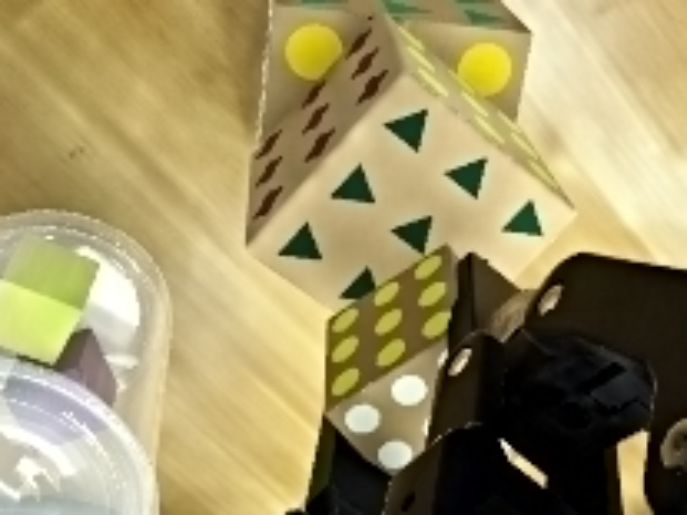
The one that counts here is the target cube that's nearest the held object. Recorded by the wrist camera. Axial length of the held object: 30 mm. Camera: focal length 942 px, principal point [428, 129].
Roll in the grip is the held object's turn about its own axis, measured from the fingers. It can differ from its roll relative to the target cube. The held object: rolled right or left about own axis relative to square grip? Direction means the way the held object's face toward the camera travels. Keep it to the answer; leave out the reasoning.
right
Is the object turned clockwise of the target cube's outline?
Yes.
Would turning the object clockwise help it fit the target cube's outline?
No.
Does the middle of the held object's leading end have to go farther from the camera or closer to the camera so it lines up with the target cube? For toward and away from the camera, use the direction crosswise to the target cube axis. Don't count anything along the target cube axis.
closer
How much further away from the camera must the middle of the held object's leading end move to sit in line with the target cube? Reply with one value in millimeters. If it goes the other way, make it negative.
-10.7
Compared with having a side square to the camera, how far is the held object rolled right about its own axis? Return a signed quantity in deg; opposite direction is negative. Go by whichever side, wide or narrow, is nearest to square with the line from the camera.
-27
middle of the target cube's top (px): [415, 233]
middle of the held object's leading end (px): [427, 331]
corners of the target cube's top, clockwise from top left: [406, 69], [581, 215], [422, 376], [241, 252]
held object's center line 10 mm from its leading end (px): [431, 360]
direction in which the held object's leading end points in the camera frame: [-0.08, -0.37, 0.93]
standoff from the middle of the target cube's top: 21.7 mm
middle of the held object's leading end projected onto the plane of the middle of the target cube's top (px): [412, 278]
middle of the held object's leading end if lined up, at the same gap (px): [430, 282]
